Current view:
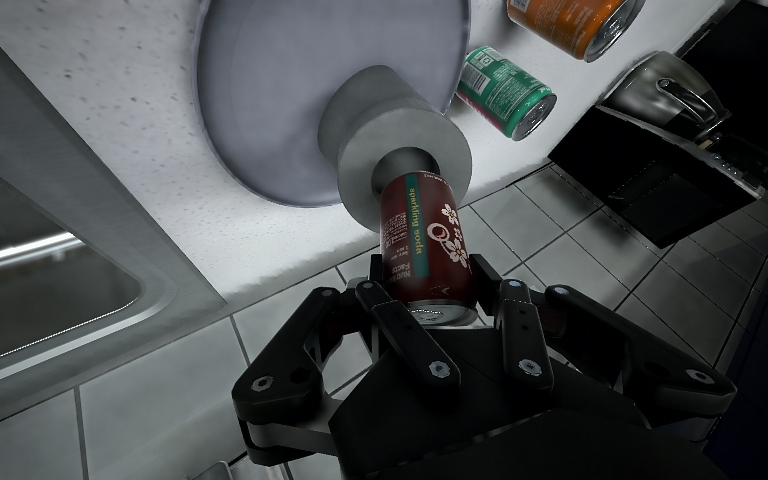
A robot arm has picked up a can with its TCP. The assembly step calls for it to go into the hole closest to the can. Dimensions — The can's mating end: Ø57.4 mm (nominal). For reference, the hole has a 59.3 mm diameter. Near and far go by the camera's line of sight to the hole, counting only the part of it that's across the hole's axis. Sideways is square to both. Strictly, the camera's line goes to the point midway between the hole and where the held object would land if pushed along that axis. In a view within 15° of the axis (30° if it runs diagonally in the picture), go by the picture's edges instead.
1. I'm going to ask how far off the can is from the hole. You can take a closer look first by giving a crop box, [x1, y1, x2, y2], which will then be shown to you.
[290, 100, 550, 360]
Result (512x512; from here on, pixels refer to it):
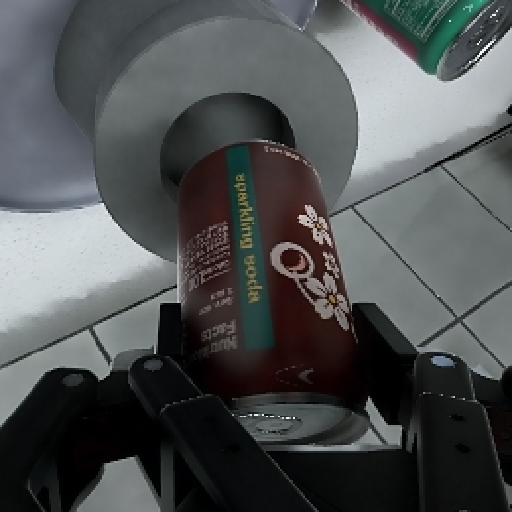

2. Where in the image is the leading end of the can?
[246, 182]

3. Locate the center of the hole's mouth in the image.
[228, 161]

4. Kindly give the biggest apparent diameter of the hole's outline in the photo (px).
141

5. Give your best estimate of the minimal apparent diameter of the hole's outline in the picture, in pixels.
125

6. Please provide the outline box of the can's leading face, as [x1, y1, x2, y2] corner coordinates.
[189, 137, 304, 220]

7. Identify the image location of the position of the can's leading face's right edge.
[303, 166]

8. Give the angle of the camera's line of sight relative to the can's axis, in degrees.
45

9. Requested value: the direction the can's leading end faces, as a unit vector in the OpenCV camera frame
[-0.01, -0.82, 0.58]

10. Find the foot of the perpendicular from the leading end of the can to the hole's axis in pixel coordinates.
[234, 176]

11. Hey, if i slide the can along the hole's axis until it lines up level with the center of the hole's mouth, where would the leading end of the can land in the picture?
[240, 168]

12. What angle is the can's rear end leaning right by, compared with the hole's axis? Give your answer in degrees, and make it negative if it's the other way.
-12

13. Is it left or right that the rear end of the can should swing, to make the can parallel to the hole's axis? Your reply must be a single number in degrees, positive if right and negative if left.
12

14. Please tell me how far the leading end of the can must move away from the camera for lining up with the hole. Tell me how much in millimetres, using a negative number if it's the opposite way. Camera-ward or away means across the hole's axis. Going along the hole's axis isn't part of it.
-5.1

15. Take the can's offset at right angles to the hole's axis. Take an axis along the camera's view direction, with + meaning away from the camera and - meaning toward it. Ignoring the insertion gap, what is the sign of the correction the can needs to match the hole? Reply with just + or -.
-

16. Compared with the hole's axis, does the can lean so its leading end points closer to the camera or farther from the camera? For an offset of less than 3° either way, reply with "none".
closer

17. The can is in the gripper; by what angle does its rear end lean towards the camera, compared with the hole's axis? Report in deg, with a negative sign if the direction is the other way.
-13

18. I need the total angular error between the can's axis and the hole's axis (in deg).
18
